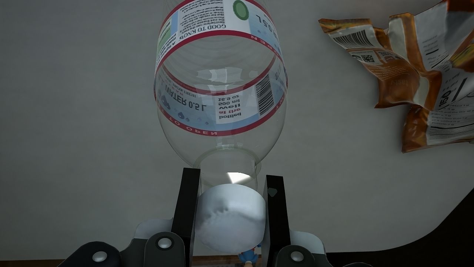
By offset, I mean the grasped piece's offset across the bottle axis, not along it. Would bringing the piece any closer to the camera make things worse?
No

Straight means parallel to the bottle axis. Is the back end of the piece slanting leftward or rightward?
It slants leftward.

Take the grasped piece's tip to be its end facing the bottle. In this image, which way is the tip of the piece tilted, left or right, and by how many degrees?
Right, 6 degrees

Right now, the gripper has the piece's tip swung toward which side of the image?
Right

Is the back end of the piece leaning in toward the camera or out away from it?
toward

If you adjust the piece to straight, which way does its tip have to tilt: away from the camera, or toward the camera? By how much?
Toward the camera, 12 degrees

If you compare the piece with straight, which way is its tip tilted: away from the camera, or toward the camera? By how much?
Away from the camera, 12 degrees
